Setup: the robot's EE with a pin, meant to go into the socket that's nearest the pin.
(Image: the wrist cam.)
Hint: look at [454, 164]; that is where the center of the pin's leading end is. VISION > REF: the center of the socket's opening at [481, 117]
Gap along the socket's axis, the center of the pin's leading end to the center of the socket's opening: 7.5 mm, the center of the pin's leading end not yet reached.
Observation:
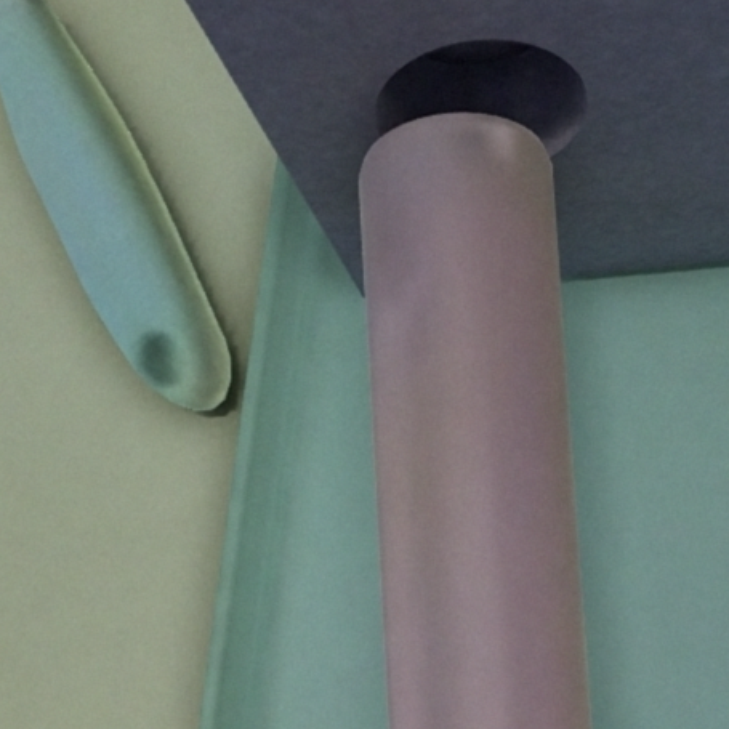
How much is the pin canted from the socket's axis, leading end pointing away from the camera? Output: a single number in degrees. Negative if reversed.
-1

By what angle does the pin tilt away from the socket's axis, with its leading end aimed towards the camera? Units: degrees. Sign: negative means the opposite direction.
+1

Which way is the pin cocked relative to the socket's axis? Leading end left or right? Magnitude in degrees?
1 degree left

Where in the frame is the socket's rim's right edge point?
[590, 109]

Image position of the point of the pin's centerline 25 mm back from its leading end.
[464, 319]

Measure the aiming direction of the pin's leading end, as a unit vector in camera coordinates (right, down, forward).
[-0.06, -1.00, 0.08]

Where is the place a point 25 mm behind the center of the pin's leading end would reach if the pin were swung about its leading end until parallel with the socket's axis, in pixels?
[462, 317]

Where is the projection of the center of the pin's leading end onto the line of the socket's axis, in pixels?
[483, 161]
